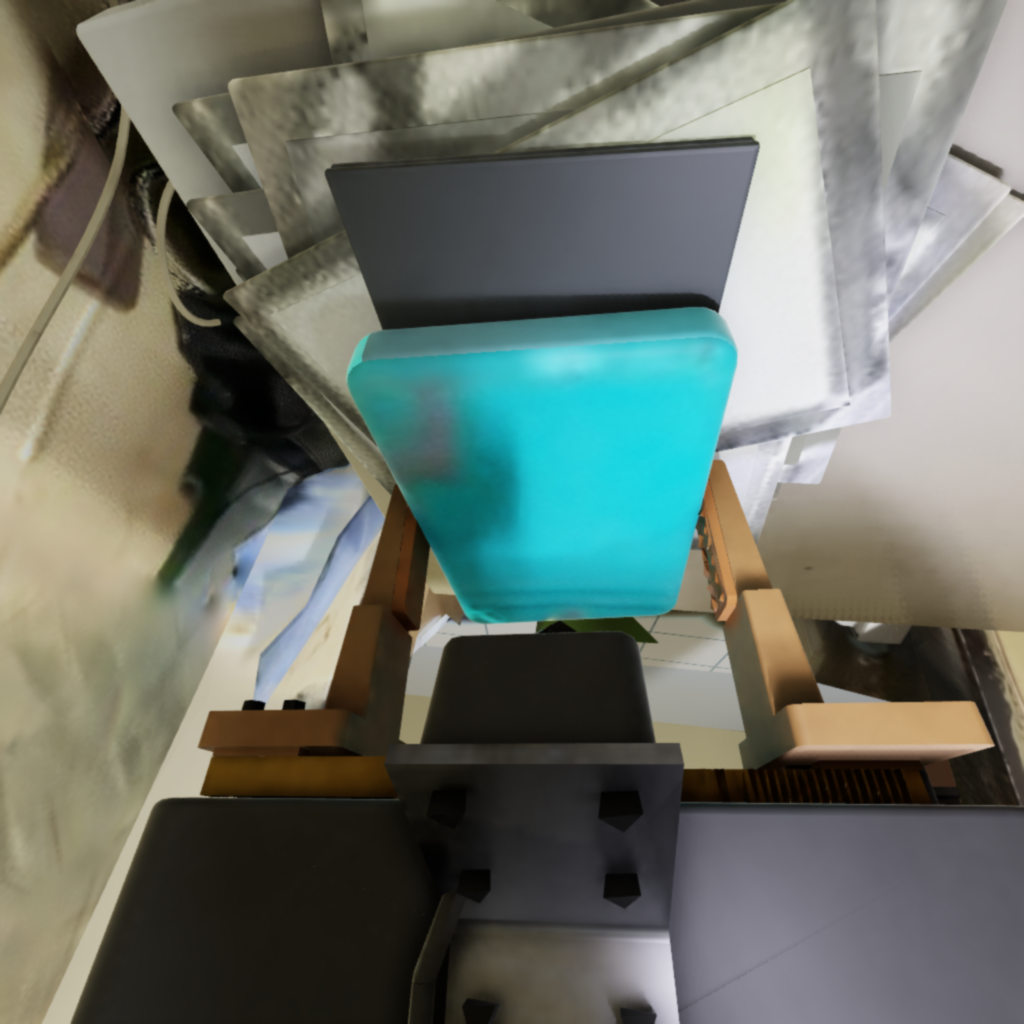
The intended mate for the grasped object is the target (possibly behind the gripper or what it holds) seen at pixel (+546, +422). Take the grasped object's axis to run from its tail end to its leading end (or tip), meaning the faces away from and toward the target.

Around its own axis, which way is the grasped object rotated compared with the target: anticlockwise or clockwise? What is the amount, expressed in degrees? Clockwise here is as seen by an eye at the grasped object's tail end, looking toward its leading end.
3° anticlockwise
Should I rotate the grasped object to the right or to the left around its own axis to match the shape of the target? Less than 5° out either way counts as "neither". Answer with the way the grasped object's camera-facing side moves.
neither
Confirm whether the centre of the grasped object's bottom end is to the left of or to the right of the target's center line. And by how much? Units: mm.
4.6 mm right
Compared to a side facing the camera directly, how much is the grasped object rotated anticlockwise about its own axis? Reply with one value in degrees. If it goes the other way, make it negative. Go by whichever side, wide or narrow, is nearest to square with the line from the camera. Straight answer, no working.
4
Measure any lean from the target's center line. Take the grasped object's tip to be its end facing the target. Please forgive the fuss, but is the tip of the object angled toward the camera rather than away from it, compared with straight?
No
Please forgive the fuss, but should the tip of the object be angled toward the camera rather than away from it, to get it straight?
Yes
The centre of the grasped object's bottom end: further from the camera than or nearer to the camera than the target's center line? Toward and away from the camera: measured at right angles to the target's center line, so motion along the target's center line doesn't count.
Further
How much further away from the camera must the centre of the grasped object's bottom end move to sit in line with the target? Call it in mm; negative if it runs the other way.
-17.4
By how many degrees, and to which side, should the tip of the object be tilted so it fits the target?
6° to the right
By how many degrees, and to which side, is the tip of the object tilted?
6° to the left
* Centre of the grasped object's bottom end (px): x=556, y=494
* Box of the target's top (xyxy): [318, 140, 765, 550]
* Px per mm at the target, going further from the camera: 2.9
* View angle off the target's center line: 47°
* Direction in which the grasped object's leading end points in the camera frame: [0.03, -0.81, 0.59]
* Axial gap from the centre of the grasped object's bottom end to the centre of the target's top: 8.3 mm
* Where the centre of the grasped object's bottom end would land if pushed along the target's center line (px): x=559, y=469
